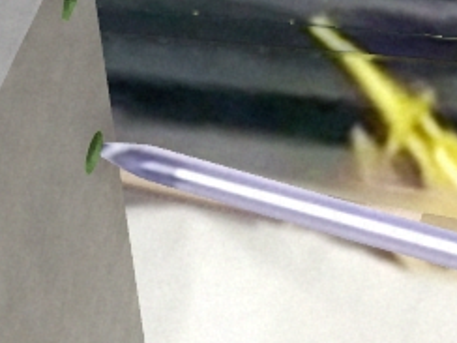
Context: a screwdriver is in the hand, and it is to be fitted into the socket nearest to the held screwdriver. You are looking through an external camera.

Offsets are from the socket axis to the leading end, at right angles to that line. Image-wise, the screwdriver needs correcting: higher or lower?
Lower
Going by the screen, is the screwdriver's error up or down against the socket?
The error is up on the screen.
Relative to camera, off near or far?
Far
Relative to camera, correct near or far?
Near
